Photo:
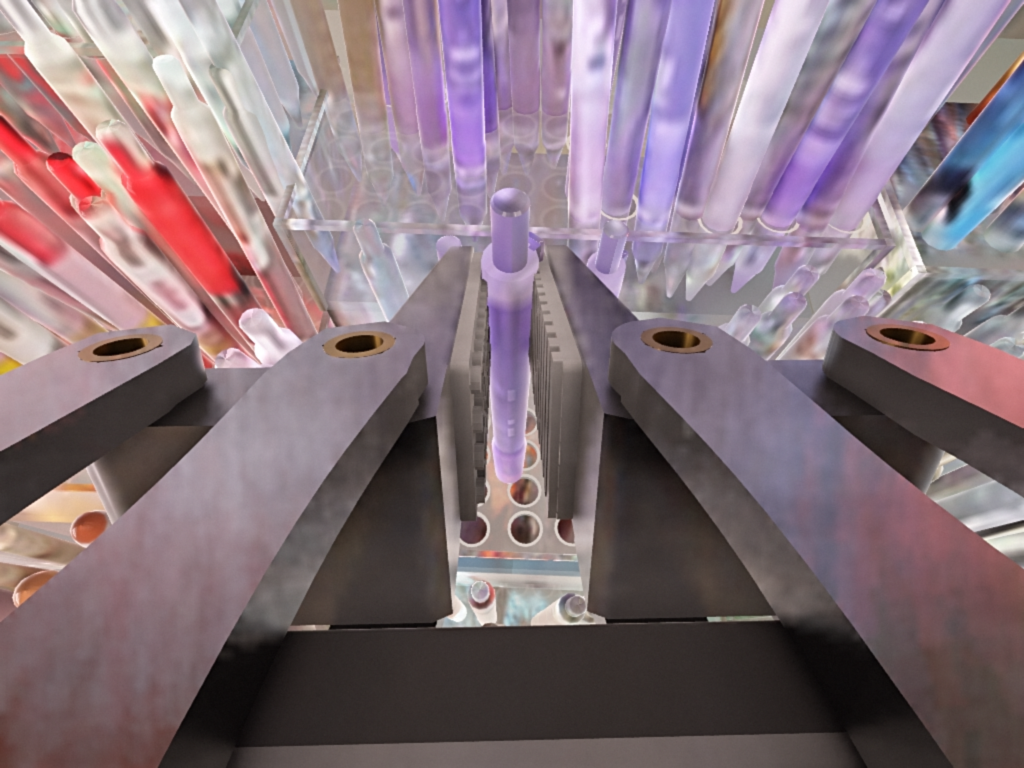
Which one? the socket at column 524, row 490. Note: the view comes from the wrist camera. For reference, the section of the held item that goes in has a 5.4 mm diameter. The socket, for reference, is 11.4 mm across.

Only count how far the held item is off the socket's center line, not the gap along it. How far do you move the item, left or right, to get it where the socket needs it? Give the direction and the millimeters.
6.4 mm right

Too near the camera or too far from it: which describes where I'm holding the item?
Too far from it.

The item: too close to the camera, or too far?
Too far
